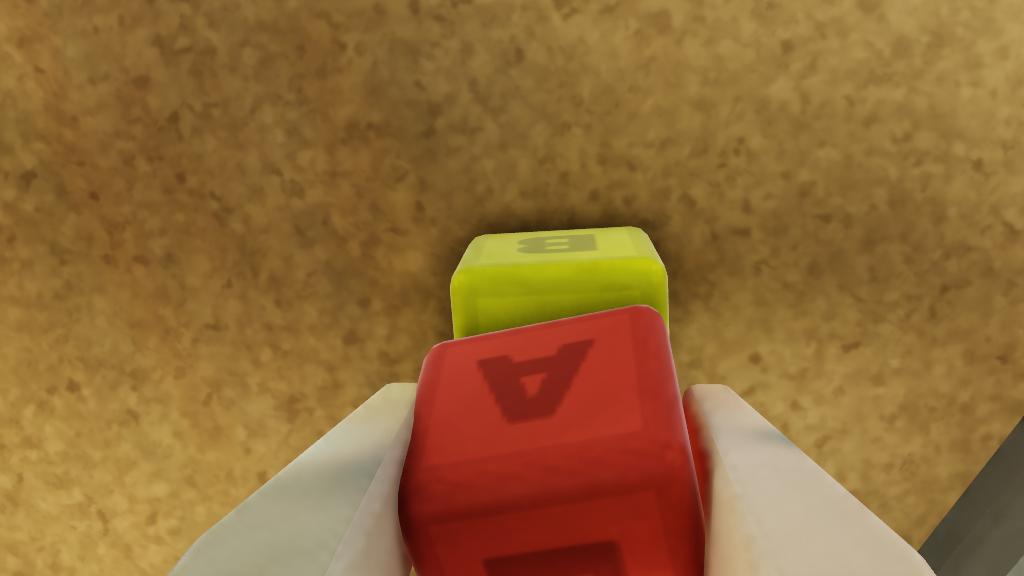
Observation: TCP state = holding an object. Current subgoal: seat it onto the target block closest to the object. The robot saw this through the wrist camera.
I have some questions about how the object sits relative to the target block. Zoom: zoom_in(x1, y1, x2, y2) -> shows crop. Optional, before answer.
zoom_in(340, 116, 800, 576)
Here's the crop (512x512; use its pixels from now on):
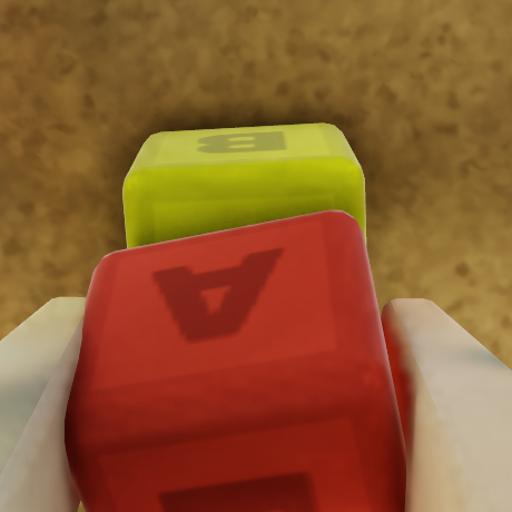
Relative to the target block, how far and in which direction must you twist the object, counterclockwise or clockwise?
Twist it 9.8° clockwise.
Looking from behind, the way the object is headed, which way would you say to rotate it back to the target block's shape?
Clockwise.
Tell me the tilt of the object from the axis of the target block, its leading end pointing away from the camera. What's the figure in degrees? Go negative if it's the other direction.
-14.4
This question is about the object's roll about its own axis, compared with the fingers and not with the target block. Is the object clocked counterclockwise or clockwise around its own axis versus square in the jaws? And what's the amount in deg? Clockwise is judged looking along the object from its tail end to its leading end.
Counterclockwise, 12.5°
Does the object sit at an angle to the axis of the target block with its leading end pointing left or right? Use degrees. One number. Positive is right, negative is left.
+0.7
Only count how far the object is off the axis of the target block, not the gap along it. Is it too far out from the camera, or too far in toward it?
Too far out from the camera, 3.2 mm.
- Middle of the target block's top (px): (247, 285)
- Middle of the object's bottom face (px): (249, 329)
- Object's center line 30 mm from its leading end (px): (249, 497)
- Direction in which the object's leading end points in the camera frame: [0.06, -0.47, 0.88]
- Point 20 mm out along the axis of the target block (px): (248, 339)
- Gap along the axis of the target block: 8.8 mm
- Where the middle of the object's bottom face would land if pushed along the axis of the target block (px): (249, 306)
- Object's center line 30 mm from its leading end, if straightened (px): (251, 437)
